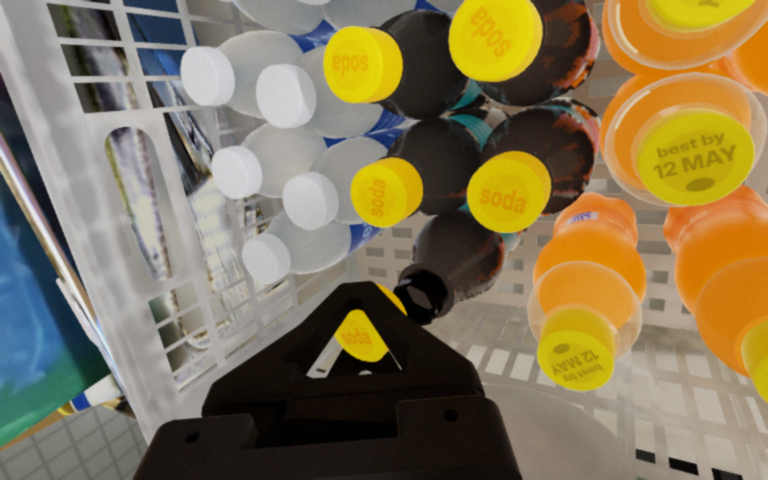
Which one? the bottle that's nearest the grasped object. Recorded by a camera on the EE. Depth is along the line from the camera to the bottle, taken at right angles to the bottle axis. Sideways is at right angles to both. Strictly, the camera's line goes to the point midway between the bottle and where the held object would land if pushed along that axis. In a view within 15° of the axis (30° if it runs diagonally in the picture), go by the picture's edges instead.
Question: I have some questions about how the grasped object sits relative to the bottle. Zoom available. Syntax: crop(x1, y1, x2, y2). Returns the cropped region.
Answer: crop(310, 210, 470, 370)
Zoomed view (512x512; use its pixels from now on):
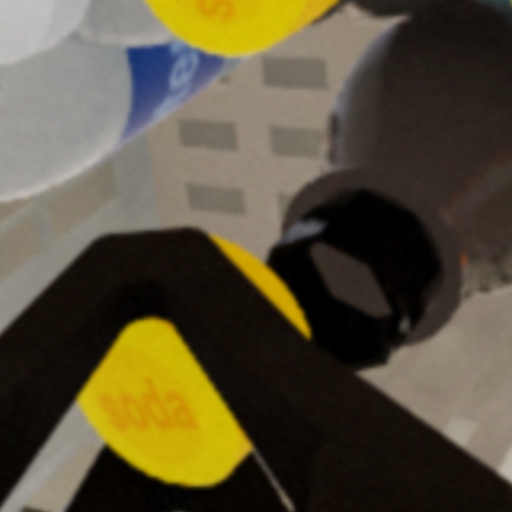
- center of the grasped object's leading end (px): (226, 319)
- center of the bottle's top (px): (328, 306)
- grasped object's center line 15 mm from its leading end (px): (161, 385)
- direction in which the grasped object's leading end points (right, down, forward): [0.55, -0.44, 0.71]
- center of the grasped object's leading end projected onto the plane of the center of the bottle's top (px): (272, 273)
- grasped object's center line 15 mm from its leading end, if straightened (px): (169, 375)

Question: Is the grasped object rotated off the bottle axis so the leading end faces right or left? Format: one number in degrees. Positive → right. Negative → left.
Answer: 0.0

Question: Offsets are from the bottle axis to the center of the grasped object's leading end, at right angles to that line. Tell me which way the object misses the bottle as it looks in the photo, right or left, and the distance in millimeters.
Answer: Left, 9.0 millimeters

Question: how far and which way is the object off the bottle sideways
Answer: 9.0 mm left

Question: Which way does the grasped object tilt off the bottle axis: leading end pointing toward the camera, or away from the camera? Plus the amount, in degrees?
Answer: toward, 9.8°
